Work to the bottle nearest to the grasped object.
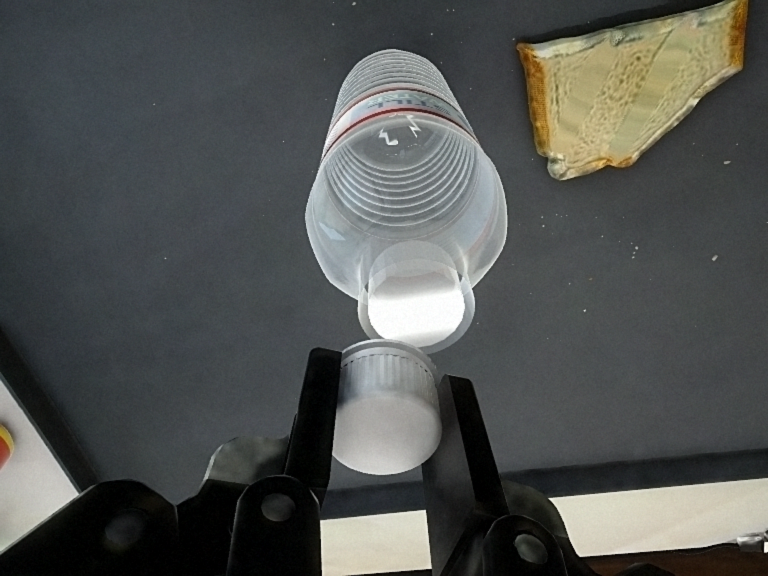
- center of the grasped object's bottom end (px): x=381, y=384
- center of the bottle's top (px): x=416, y=310
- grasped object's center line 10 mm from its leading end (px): x=382, y=414
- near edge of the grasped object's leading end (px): x=378, y=337
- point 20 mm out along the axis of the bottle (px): x=422, y=368
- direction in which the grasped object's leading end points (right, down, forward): [-0.01, -0.51, 0.86]
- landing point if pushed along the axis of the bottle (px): x=381, y=366

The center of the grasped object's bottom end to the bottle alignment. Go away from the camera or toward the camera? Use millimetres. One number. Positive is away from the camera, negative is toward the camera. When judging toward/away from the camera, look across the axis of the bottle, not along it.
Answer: -16

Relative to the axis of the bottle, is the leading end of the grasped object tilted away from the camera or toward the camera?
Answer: away

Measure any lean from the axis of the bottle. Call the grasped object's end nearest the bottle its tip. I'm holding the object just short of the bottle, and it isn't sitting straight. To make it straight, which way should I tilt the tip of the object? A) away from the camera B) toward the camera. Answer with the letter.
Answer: B
